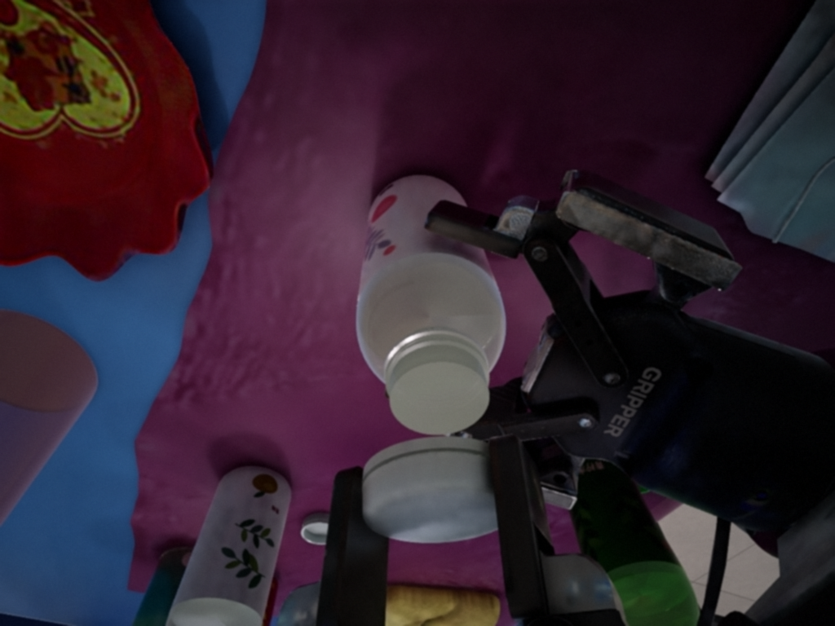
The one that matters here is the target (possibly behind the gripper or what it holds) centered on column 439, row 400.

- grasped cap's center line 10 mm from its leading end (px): (439, 510)
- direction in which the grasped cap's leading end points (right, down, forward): [-0.04, -0.73, 0.69]
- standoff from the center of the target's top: 38.9 mm
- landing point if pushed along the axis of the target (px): (429, 375)

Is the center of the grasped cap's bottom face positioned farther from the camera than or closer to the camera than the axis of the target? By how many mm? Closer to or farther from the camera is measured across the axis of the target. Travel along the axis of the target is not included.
12.0 mm closer

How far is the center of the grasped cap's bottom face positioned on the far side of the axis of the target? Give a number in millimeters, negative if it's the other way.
-12.0

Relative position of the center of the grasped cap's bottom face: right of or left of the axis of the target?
left

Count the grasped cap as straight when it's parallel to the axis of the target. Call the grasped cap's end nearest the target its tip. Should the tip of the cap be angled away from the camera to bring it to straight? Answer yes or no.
yes
